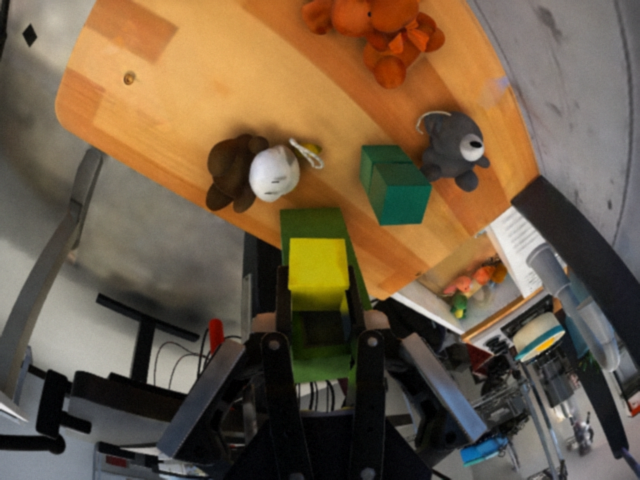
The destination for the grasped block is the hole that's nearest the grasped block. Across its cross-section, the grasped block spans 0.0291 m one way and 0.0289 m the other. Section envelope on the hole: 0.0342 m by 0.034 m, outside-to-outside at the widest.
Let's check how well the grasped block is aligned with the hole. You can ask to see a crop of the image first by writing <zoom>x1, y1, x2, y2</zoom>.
<zoom>230, 240, 380, 390</zoom>
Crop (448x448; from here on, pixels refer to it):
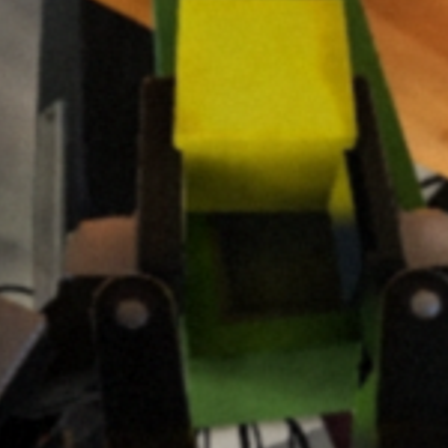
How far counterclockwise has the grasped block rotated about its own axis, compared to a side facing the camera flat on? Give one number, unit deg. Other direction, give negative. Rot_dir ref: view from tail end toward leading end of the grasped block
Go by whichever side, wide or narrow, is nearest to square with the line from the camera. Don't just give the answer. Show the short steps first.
Across its leading end, its midline runs from (181,144) to (329,144)
Square to the camera, that would run from (182,137) to (329,152)
So it's rolled about 6° counterclockwise
Answer: 6
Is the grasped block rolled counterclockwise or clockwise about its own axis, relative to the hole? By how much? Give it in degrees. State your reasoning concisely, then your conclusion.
Across its leading end, its midline runs from (181,144) to (329,144)
Matched to the hole, that would run from (181,151) to (328,138)
So it's rolled about 6° clockwise
Answer: Clockwise, 6°
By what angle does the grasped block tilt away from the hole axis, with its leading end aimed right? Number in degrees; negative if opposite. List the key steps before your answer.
Leading end at (255,145)
20 mm back along its center line: (261,91)
If it were straight, that would be at (261,77)
The difference has a component of 1.6 px right
At about 5.66 px/mm, that's 1.6 / 5.66 = 0.3 mm
Its tail end leans asin(0.3 / 20) = 1° that way, so its leading end points left
Answer: -1
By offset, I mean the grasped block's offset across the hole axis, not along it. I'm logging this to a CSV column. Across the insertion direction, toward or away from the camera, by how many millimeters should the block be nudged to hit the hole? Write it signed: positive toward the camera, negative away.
14.2
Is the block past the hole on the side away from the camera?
Yes
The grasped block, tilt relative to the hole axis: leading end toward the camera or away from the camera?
Away
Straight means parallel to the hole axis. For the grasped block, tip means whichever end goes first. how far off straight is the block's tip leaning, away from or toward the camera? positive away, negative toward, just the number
+9°
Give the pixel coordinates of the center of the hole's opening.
(307,226)
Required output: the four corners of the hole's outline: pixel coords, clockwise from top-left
(208,161), (374,147), (415,293), (228,315)
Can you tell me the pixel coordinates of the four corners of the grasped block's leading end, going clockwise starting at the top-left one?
(183,82), (324,83), (334,211), (179,212)
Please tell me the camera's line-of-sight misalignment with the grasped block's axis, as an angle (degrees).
28°
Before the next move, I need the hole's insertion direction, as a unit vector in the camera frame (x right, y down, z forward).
[-0.06, 0.73, 0.68]
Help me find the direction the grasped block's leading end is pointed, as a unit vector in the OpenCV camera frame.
[-0.06, 0.62, 0.78]
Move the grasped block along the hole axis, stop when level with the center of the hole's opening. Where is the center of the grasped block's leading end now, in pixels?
(254,158)
